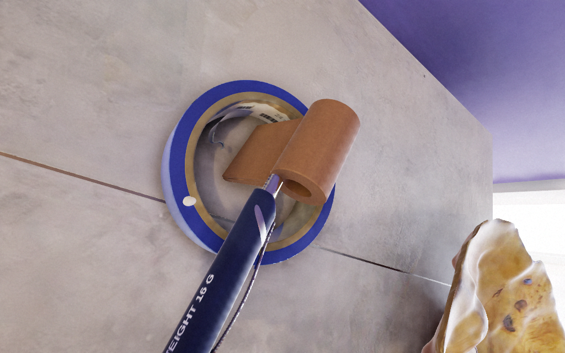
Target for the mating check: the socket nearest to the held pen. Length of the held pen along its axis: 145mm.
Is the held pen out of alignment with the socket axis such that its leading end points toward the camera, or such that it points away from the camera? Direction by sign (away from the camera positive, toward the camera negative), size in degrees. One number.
7
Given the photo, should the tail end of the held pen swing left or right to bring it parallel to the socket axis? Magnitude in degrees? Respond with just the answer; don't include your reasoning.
Left, 3°
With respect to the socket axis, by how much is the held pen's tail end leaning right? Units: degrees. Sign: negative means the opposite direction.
3
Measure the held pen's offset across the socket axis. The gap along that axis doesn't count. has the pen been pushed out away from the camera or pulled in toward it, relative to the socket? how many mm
pulled in toward the camera, 4.9 mm
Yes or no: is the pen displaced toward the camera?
Yes
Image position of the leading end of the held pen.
[277, 176]
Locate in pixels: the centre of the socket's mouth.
[297, 188]
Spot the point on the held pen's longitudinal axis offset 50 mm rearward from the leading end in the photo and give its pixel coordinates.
[210, 305]
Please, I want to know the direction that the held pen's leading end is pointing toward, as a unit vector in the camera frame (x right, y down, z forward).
[0.39, -0.76, 0.52]
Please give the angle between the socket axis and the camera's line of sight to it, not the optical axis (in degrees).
67°
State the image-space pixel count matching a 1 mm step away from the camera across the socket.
1.0
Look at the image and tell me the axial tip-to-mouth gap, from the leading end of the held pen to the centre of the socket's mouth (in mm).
2.0 mm
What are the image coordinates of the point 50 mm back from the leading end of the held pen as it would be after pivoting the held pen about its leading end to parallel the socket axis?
[204, 301]
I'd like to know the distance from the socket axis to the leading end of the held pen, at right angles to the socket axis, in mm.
10.5 mm
